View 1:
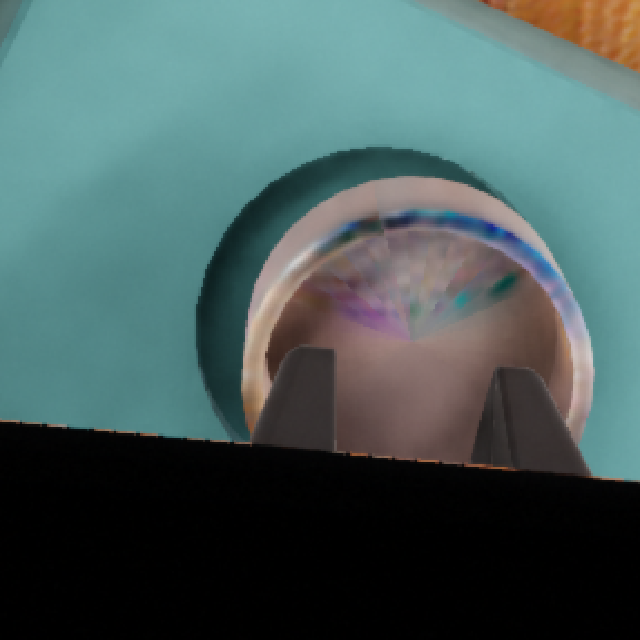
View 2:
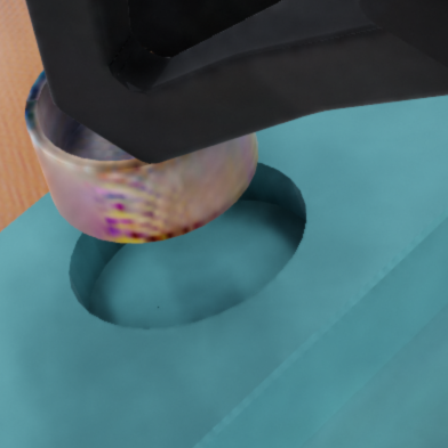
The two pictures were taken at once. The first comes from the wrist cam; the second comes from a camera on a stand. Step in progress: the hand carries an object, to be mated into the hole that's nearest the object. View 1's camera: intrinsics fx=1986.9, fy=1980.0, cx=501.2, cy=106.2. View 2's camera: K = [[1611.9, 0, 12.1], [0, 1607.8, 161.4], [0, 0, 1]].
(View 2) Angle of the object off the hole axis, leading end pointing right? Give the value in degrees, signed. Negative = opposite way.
-5

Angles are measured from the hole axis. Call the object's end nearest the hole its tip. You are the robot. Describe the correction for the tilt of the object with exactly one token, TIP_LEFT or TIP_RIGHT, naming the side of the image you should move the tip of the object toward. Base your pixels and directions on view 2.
TIP_RIGHT

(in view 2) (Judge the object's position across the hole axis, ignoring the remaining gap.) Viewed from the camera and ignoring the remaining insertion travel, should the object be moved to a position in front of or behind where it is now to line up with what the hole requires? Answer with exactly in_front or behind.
in_front

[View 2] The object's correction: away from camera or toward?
Toward the camera.

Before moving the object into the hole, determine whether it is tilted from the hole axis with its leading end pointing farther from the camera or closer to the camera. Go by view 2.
farther

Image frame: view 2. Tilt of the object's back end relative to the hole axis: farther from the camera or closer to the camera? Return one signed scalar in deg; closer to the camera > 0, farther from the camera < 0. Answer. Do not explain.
8

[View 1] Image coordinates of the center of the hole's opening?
(380, 328)

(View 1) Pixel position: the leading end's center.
(410, 335)

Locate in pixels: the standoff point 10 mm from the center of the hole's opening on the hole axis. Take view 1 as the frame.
(392, 344)

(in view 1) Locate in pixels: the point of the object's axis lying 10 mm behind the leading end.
(417, 371)

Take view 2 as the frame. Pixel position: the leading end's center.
(152, 165)

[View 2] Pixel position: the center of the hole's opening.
(185, 239)

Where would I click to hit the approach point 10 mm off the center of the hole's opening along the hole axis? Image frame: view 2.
(160, 181)

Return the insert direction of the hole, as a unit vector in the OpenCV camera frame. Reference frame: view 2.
[0.37, 0.76, 0.54]

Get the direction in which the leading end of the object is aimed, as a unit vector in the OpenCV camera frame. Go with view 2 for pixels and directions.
[0.27, 0.71, 0.66]

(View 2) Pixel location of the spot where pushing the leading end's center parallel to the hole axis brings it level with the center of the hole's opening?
(181, 232)

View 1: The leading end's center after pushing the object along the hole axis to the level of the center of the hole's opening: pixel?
(395, 317)

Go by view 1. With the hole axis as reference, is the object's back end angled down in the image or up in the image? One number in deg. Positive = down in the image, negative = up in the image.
9

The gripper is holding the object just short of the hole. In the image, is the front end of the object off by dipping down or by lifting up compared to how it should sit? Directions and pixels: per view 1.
up

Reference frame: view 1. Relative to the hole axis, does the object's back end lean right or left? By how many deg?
4° left

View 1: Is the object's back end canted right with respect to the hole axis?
no
